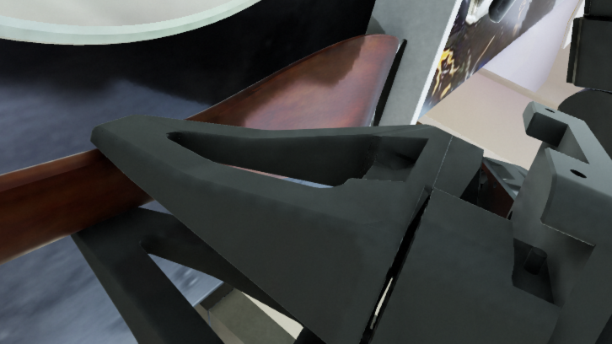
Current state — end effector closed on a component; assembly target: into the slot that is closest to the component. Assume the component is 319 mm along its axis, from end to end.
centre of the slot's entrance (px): (379, 98)
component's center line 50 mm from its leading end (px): (344, 107)
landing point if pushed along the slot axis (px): (380, 94)
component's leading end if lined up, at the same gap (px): (378, 99)

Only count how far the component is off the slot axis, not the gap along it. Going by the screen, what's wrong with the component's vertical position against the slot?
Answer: It's high

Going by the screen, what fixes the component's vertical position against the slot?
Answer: Bring it lower

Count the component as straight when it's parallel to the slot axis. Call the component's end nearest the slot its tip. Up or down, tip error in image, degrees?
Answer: Down 8.7°

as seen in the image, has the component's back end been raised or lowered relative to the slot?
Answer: it's been raised.
